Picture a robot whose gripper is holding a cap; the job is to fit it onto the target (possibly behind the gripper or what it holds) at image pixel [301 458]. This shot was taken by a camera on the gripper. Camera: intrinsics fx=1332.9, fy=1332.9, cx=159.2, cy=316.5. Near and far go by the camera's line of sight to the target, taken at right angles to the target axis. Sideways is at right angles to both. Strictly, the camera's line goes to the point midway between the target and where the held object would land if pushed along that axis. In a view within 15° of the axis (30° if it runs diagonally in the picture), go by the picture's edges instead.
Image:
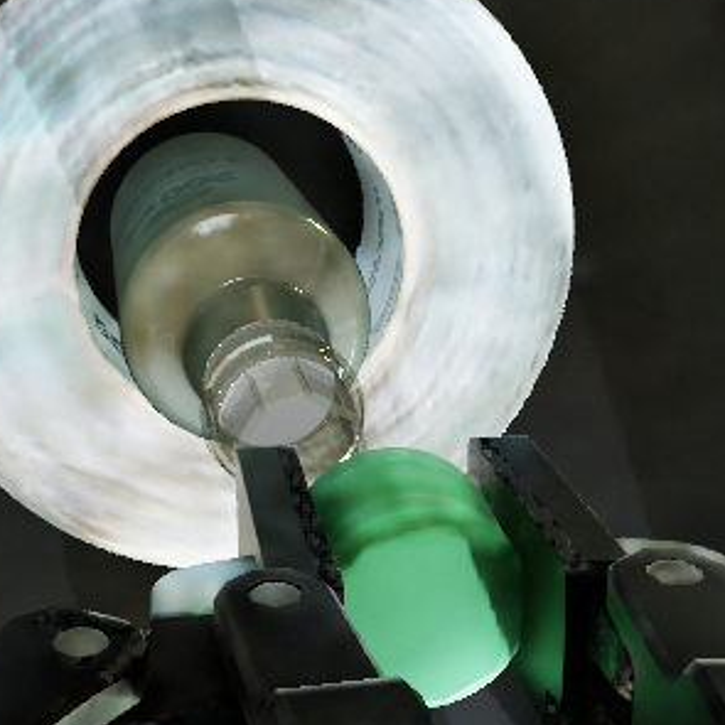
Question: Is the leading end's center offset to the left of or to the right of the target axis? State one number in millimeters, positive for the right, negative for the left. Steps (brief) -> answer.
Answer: Leading end at (387, 537), target at (301, 458)
Gap along the axis ≈ 26.9 mm
Pushed straight on, it lands at (346, 455)
Its miss has a component of 41.9 px to the right
Scale that way ≈ 6.98 px/mm
Offset = 41.9 / 6.98 = 6.0 mm
Final answer: 6.0
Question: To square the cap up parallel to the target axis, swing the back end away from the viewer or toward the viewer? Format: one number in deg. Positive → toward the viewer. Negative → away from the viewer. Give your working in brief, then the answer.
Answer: If it were straight, the cap would be seen about 29° from end-on
It's seen about 31° from end-on
Its back end leans 31 - 29 = 2° away from the viewer, so its leading end points toward the viewer
Final answer: 2
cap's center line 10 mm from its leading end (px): (405, 579)
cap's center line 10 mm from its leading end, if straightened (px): (406, 575)
